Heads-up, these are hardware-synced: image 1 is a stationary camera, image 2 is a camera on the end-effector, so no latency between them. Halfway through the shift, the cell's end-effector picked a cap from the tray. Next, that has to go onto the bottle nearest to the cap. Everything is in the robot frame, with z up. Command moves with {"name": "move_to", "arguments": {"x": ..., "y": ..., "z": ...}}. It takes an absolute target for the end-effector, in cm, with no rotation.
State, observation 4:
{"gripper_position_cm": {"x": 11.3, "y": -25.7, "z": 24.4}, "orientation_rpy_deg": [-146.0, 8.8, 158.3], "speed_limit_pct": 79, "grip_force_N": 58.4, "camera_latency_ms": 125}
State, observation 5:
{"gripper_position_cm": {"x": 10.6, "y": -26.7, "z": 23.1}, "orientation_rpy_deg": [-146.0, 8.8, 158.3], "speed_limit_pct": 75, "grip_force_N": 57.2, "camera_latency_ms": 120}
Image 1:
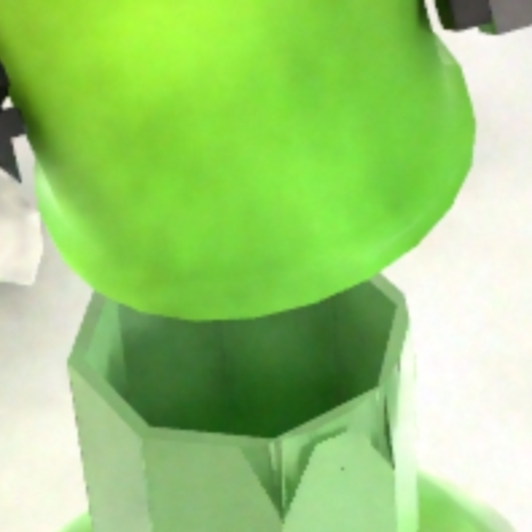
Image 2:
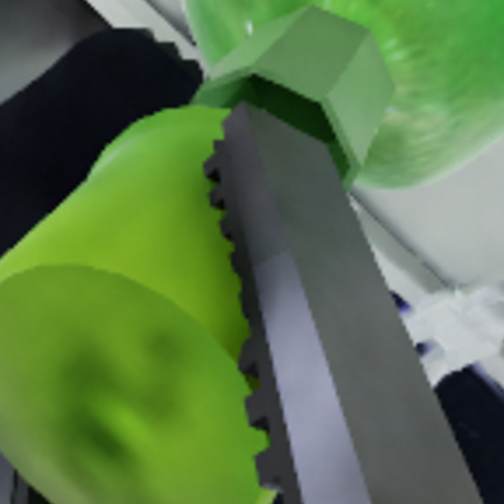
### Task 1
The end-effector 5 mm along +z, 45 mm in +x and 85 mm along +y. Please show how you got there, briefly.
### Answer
Now at {"x": 10.6, "y": -26.7, "z": 23.1}
Move by {"x": 4.5, "y": 8.5, "z": 0.5}
x: 10.6 + 4.5 = 15.1
y: -26.7 + 8.5 = -18.2
z: 23.1 + 0.5 = 23.6
Final answer: {"name": "move_to", "arguments": {"x": 15.1, "y": -18.2, "z": 23.6}}
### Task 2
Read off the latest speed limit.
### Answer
75%
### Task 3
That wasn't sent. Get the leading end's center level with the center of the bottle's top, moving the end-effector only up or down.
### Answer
{"name": "move_to", "arguments": {"x": 10.6, "y": -26.7, "z": 21.4}}
